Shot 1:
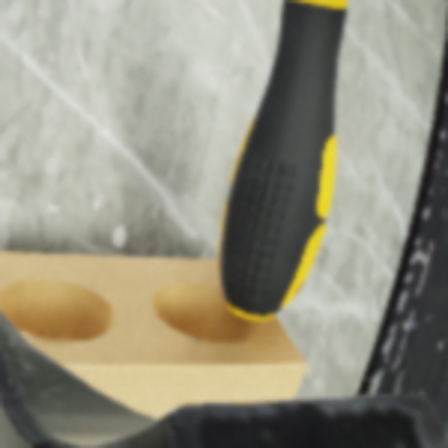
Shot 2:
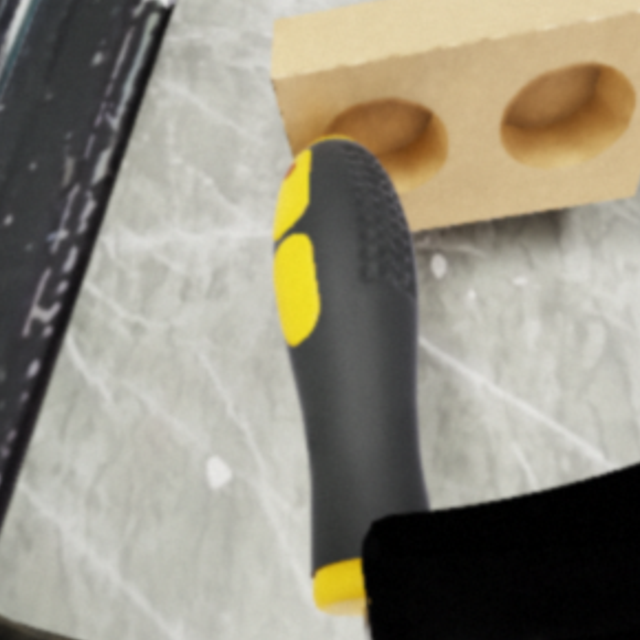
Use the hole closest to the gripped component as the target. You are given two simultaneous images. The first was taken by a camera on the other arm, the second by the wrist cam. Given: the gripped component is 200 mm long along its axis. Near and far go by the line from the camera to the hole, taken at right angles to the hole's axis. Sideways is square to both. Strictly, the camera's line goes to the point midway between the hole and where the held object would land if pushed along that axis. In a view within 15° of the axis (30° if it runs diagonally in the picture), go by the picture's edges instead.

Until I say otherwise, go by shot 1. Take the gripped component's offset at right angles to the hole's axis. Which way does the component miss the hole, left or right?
right
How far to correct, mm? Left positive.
13.7 mm
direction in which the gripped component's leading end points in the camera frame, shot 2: [-0.06, -0.71, 0.70]
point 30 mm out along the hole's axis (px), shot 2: [399, 225]
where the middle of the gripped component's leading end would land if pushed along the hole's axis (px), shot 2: [332, 151]
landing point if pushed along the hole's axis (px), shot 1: [247, 316]
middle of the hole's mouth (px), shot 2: [384, 151]
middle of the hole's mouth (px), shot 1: [206, 311]
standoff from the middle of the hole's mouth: 3.0 mm
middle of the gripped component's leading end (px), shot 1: [250, 308]
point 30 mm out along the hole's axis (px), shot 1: [229, 227]
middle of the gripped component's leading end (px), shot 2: [333, 158]
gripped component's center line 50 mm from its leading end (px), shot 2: [349, 308]
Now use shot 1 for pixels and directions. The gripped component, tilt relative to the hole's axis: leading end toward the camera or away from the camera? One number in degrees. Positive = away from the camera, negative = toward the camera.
-1
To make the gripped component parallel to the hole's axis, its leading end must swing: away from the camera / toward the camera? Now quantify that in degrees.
away, 1°
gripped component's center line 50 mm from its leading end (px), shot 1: [287, 161]
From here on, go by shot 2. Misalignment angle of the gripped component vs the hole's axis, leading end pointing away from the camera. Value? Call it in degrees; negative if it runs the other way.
-2
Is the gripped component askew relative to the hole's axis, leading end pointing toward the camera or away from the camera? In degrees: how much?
toward, 2°
